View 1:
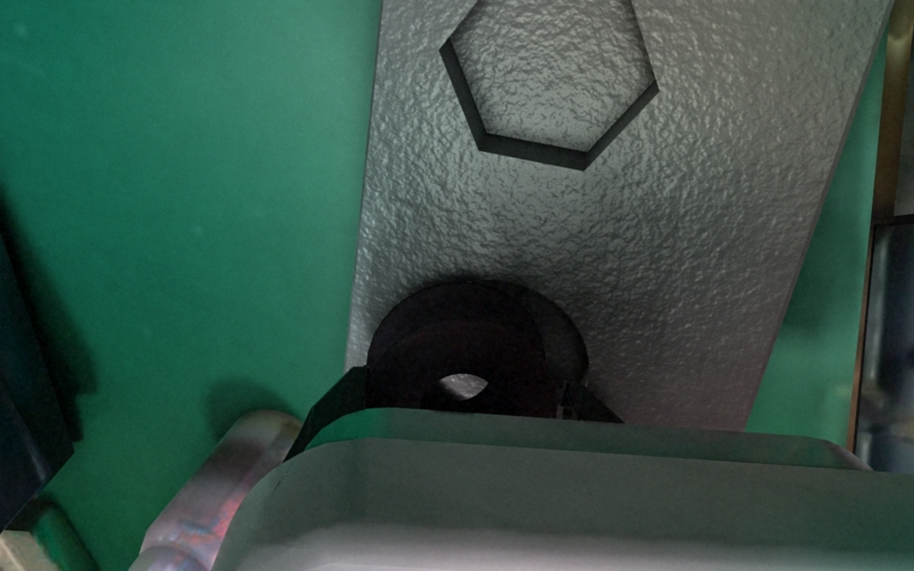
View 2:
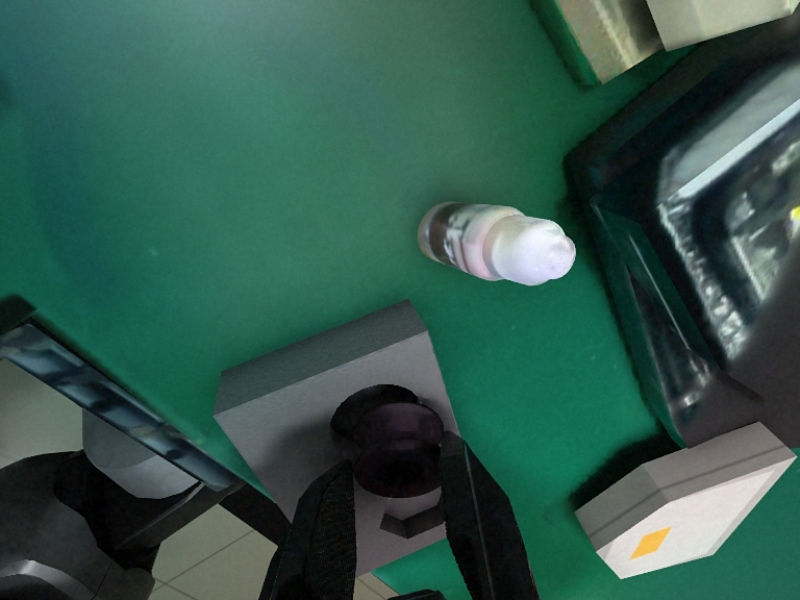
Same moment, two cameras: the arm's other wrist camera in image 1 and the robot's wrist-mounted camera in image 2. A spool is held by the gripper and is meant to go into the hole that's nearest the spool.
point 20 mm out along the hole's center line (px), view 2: (390, 466)
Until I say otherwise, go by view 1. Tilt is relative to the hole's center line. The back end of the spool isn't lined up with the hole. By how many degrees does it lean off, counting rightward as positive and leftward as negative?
+13°
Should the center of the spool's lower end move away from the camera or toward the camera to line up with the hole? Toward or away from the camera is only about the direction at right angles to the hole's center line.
away
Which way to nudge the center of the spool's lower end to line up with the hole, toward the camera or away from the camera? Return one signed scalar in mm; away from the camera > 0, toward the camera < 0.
1.2
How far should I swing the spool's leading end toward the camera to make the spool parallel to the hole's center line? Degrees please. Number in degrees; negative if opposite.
8
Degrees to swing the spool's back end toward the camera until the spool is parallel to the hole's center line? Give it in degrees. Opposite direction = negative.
-8
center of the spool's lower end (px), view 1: (455, 366)
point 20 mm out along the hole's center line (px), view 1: (475, 429)
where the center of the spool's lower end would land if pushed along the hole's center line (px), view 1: (460, 352)
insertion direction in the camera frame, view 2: [-0.25, -0.44, 0.86]
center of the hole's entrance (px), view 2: (378, 424)
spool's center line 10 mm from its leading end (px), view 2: (400, 455)
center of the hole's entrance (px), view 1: (492, 367)
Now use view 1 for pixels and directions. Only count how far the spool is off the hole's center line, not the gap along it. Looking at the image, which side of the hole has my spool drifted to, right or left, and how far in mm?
Left, 6.5 mm
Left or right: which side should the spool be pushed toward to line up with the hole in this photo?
right
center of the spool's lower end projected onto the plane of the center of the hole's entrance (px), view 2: (395, 421)
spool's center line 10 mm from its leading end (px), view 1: (460, 393)
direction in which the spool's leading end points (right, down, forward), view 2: [-0.05, -0.60, 0.80]
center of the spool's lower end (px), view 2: (398, 431)
